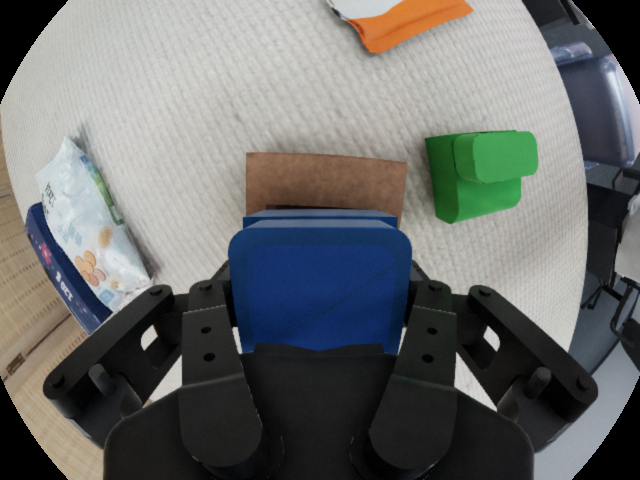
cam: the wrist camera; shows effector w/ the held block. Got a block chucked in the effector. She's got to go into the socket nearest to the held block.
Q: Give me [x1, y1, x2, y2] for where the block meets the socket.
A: [200, 110, 470, 380]
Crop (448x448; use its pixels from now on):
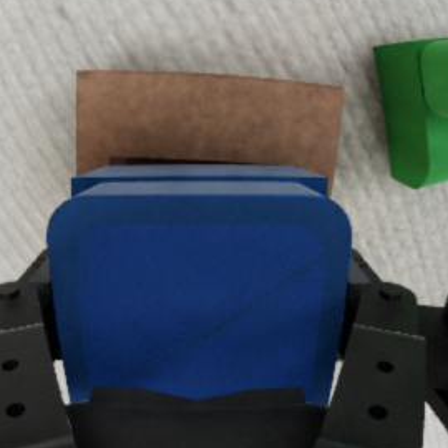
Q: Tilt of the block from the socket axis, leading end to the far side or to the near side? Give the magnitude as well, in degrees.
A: Far side, 7°
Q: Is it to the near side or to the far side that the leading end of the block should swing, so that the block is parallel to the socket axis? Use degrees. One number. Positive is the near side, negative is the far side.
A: 7
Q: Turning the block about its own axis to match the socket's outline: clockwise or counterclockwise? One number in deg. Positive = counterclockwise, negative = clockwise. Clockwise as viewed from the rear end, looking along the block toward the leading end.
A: -3
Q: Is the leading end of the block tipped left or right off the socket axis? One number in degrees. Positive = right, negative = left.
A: 1
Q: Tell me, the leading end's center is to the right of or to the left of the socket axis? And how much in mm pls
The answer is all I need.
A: 0 mm
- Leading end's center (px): (199, 256)
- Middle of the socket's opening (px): (199, 249)
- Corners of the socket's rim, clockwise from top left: (109, 156), (298, 166), (274, 324), (113, 318)
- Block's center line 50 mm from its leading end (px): (199, 323)
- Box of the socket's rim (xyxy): [109, 156, 298, 324]
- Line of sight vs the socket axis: 24°
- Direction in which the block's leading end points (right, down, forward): [0.00, -0.20, 0.98]
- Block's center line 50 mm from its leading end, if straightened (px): (203, 347)
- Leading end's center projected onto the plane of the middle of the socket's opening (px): (199, 248)
